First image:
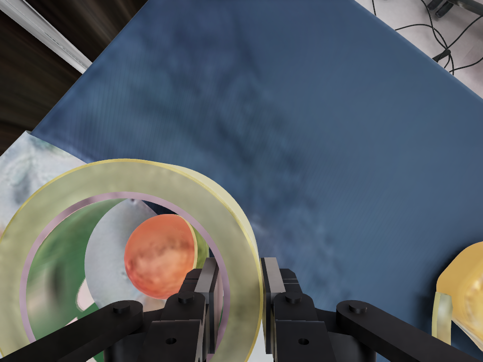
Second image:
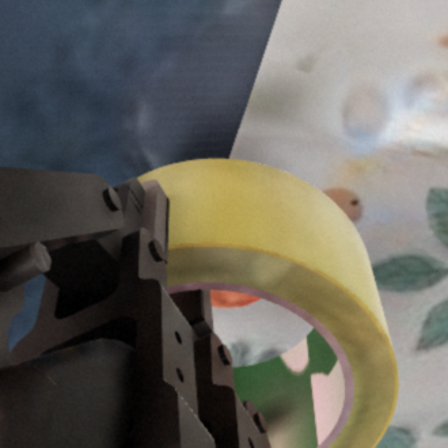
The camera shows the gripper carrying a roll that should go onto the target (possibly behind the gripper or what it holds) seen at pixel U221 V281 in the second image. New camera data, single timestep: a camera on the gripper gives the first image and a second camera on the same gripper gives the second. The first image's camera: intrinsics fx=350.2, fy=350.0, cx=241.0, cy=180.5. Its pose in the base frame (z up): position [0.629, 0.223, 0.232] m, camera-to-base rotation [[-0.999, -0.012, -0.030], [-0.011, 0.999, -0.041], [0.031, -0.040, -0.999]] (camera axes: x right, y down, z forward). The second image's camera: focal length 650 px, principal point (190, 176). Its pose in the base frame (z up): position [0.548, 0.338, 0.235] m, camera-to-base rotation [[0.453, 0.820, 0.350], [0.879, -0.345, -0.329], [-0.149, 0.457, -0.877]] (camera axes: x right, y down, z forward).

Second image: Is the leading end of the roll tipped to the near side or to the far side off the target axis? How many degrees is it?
near side, 1 degree

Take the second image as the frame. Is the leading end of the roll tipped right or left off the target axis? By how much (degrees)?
left, 4 degrees

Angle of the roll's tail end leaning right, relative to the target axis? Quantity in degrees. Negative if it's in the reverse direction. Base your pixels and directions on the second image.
4
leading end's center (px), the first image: (156, 265)
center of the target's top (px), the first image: (159, 263)
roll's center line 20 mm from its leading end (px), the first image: (145, 276)
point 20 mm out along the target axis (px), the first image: (150, 272)
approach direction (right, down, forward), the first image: [-0.03, 0.04, 1.00]
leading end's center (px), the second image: (220, 289)
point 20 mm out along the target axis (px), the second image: (214, 317)
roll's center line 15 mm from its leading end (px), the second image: (218, 317)
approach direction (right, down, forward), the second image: [0.15, -0.46, 0.88]
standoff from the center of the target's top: 4 mm
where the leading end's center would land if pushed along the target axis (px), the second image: (221, 282)
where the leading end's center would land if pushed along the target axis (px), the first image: (158, 263)

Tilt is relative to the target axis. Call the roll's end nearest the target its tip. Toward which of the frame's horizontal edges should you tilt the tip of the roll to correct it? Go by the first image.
Toward the bottom edge
